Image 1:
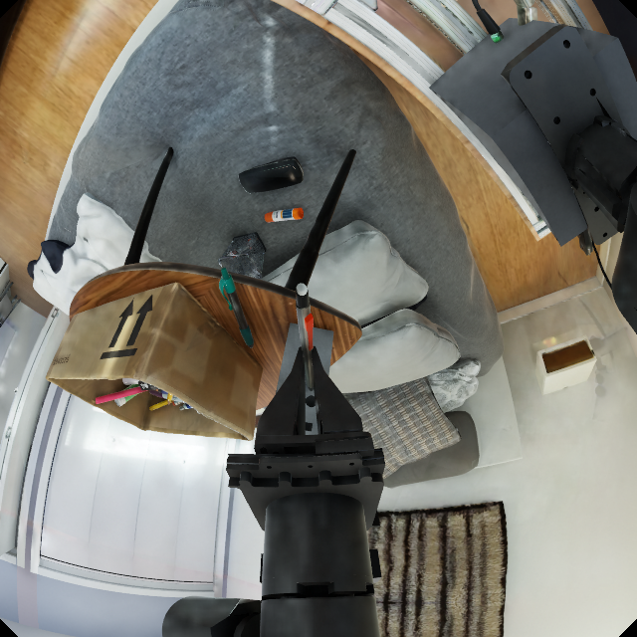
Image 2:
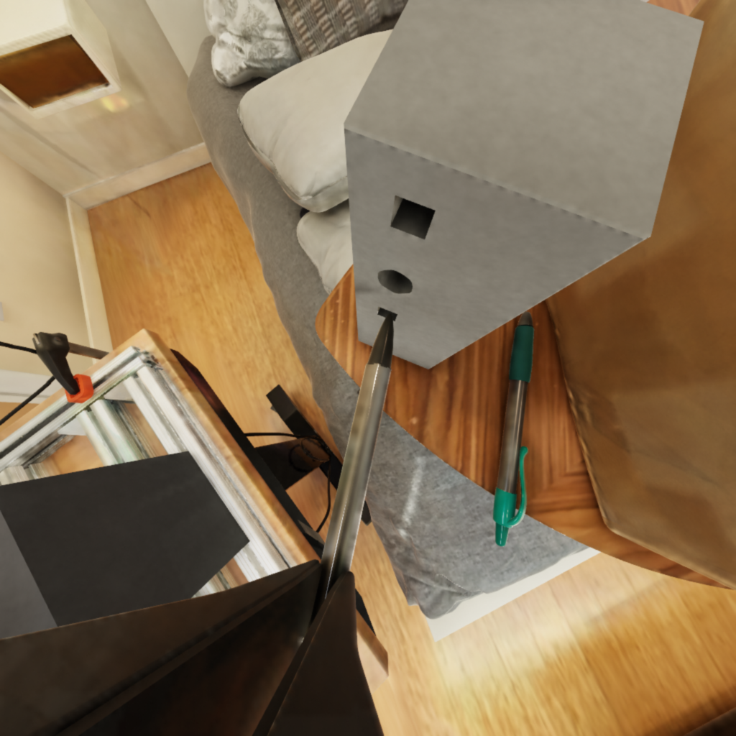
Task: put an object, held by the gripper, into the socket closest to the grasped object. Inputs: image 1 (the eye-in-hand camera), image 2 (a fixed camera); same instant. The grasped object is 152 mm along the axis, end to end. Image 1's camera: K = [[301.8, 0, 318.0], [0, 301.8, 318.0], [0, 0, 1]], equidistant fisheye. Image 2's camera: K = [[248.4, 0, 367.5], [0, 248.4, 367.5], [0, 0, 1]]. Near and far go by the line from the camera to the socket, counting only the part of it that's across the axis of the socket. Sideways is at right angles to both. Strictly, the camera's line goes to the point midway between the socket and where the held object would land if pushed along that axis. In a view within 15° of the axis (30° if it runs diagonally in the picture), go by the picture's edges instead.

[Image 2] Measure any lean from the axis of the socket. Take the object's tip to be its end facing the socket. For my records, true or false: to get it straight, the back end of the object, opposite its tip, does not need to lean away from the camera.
False
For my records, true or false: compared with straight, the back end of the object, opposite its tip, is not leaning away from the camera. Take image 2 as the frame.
True
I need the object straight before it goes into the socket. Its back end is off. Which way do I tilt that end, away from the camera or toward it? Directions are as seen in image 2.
Away from the camera.
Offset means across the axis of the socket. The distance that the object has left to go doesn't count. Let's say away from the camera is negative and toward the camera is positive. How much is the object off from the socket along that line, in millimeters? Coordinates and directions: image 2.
-8.2 mm
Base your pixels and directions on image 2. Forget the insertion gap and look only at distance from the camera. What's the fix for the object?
Move it toward the camera.
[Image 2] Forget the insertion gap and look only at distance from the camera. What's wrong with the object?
Too far from the camera.
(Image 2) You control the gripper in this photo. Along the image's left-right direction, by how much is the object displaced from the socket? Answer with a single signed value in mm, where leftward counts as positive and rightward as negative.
-2.6 mm
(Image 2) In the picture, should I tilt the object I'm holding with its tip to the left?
No
